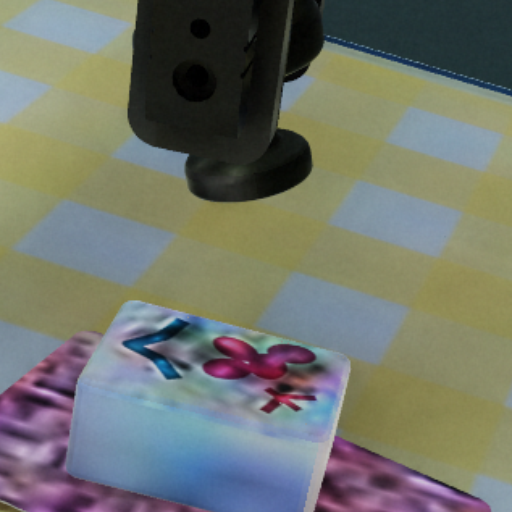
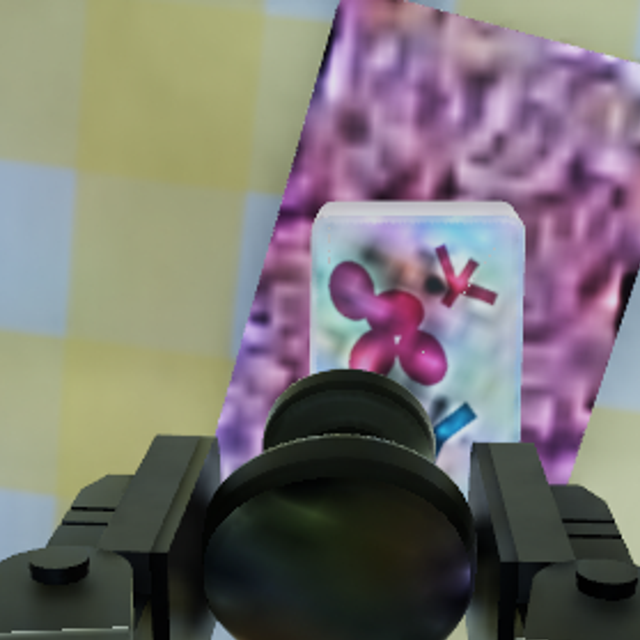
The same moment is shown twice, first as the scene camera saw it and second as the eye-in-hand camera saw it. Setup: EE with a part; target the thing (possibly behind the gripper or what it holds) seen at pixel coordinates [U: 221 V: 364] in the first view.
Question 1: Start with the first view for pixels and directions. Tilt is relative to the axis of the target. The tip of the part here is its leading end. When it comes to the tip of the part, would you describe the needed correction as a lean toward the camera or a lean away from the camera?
Away
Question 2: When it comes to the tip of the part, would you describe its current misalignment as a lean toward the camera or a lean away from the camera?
Toward
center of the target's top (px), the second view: [415, 366]
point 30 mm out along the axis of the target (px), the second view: [417, 420]
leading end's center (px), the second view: [349, 438]
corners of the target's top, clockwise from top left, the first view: [123, 293], [354, 351], [328, 441], [76, 377]
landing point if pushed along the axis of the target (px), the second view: [357, 379]
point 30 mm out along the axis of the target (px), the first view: [251, 208]
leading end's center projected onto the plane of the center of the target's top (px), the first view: [219, 337]
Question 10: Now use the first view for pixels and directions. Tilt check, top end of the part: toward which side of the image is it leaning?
Left
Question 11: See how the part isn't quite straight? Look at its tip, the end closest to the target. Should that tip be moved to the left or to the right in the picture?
Left
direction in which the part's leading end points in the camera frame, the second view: [0.05, -0.57, 0.82]
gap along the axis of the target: 31.2 mm
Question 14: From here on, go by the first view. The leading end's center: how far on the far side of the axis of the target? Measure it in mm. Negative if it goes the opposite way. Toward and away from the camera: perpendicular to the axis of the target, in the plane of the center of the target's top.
8.5
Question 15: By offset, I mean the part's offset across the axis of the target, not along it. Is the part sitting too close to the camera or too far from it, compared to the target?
Too far
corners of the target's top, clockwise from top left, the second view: [308, 217], [527, 216], [517, 508], [310, 506]
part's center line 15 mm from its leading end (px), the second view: [345, 513]
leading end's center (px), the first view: [250, 178]
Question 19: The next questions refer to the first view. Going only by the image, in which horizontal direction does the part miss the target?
Leftward
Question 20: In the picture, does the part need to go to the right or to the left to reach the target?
It needs to go to the right.
